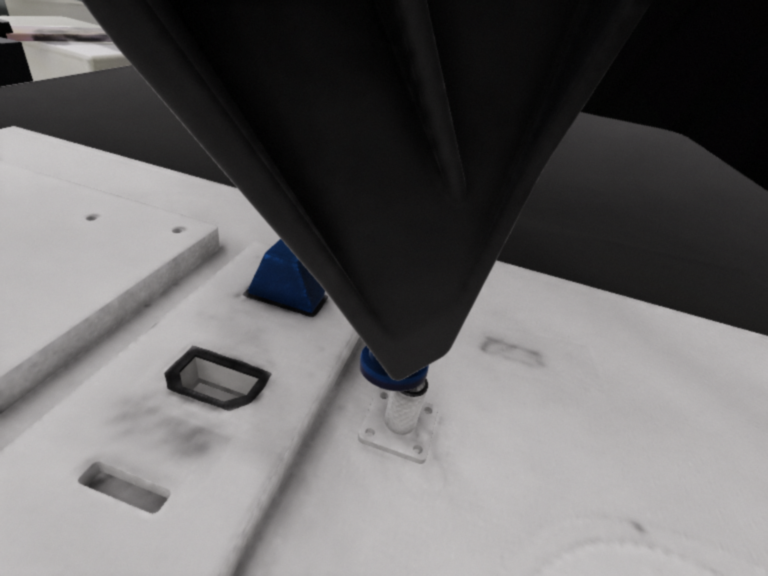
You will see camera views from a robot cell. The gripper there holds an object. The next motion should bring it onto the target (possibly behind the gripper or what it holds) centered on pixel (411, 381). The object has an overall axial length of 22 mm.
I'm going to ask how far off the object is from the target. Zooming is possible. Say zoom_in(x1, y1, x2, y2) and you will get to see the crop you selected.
zoom_in(290, 310, 460, 480)
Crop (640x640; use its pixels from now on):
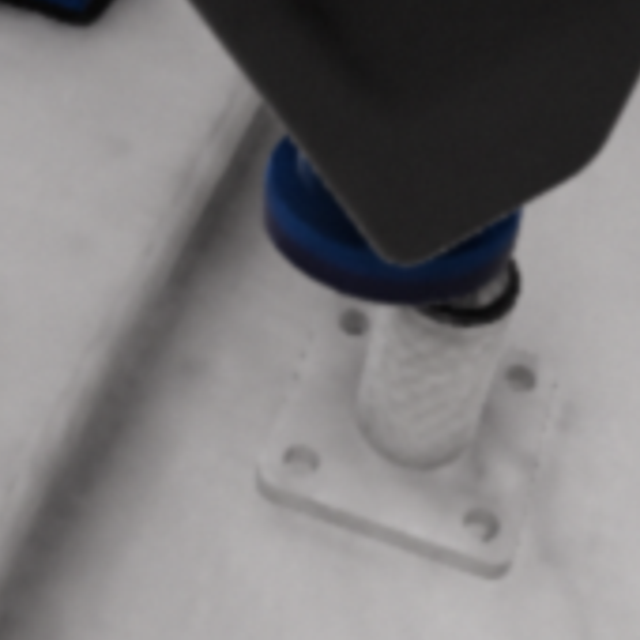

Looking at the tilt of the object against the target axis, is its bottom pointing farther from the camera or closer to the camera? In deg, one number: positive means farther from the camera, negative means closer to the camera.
-8

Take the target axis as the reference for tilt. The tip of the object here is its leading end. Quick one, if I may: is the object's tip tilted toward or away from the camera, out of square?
Toward

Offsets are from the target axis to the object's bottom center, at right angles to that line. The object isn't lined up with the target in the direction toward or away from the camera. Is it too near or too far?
Too near

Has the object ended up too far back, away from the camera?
No

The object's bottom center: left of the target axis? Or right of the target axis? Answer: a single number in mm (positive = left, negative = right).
4.6

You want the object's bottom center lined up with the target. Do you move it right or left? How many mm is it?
Right, 4.6 mm

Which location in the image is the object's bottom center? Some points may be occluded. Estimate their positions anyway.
(388, 223)

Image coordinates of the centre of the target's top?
(456, 267)

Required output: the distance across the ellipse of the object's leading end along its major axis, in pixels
257 px

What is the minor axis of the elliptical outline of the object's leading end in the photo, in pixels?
160 px

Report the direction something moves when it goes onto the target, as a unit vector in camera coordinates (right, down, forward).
[-0.15, 0.80, 0.58]

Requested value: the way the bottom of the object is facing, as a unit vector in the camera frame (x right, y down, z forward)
[-0.12, 0.88, 0.46]

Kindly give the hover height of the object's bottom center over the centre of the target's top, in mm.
9.1 mm

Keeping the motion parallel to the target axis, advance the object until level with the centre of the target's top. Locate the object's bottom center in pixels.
(363, 328)

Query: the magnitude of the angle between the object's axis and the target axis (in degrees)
8°
